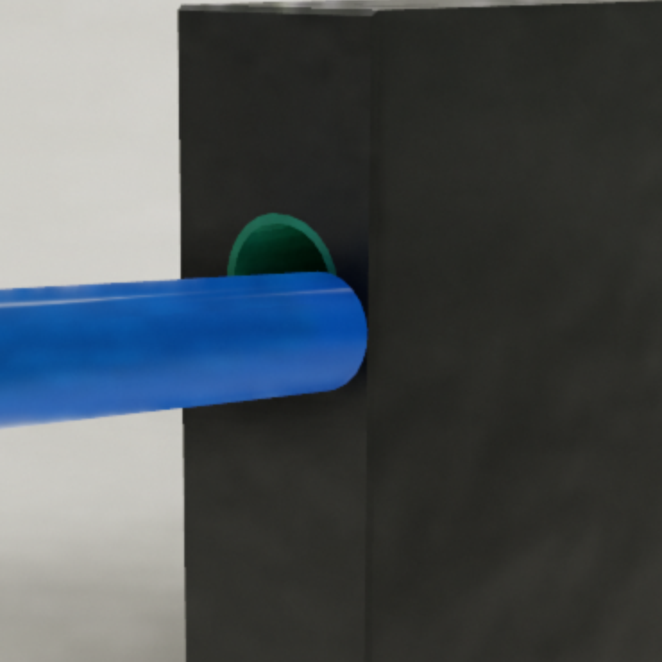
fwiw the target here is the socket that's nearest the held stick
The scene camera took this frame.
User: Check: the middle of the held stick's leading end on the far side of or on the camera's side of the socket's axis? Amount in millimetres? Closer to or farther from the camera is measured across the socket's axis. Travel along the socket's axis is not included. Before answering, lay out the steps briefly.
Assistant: Leading end at [320, 331], socket at [281, 287]
Gap along the axis ≈ 0.8 mm
Pushed straight in, it lands at [329, 330]
Its miss has a component of 39.5 px towards the camera
Scale that way ≈ 10.71 px/mm
Offset = 39.5 / 10.71 = 3.7 mm
So: camera's side, 3.7 mm

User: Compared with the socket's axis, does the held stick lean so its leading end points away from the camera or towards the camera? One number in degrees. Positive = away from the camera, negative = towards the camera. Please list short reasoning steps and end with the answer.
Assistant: Leading end at [320, 331]
20 mm back along its center line: [105, 351]
If it were straight, that would be at [97, 373]
The difference has a component of 11.1 px towards the camera
At about 10.9 px/mm, that's 11.1 / 10.9 = 1.0 mm
Its back end leans asin(1.0 / 20) = 3° that way, so its leading end points away from the camera
So: 3

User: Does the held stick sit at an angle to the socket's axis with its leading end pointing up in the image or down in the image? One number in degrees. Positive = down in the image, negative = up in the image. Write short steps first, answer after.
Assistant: Leading end at [320, 331]
20 mm back along its center line: [105, 351]
If it were straight, that would be at [97, 373]
The difference has a component of 21.2 px up in the image
At about 16.69 px/mm, that's 21.2 / 16.69 = 1.3 mm
Its back end leans asin(1.3 / 20) = 4° that way, so its leading end points down in the image
So: 4

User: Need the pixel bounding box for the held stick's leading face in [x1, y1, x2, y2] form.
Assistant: [275, 271, 367, 391]

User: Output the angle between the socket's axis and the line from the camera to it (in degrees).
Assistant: 44°

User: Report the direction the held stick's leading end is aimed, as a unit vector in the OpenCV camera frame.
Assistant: [0.66, -0.13, 0.74]

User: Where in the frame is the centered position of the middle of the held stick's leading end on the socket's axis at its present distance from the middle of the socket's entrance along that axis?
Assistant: [273, 289]
